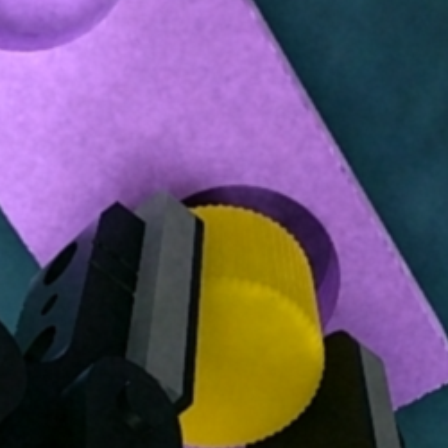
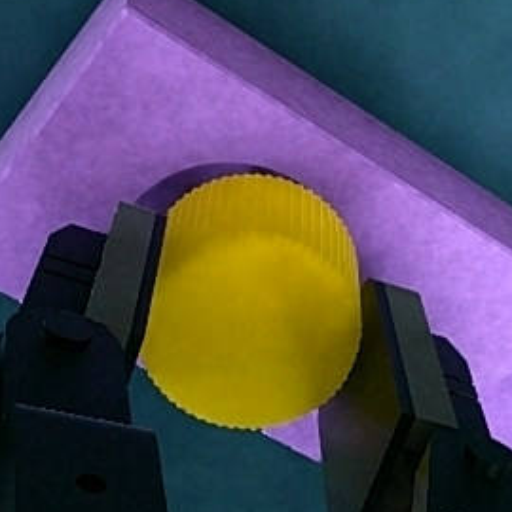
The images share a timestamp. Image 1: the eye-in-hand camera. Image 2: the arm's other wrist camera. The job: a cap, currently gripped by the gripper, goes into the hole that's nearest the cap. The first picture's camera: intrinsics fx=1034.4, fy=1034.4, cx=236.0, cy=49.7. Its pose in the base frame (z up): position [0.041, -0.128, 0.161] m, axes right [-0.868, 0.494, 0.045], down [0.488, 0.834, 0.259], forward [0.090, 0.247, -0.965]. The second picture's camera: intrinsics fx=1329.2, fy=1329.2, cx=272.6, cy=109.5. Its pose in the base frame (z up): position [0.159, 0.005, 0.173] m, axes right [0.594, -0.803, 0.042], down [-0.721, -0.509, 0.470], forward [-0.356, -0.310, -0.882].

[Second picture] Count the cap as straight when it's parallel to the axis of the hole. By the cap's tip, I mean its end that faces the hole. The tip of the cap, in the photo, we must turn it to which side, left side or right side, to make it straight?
left
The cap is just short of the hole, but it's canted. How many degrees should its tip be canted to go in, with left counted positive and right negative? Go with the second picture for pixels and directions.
+3°
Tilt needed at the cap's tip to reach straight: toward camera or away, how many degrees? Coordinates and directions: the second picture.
Toward, 8°
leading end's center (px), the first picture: [214, 287]
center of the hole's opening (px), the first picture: [236, 282]
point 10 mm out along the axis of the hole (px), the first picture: [239, 315]
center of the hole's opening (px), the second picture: [227, 260]
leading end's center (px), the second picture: [252, 269]
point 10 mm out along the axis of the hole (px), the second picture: [227, 302]
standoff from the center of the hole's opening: 3 mm
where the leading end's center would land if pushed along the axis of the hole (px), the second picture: [251, 256]
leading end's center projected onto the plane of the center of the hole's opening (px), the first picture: [214, 277]
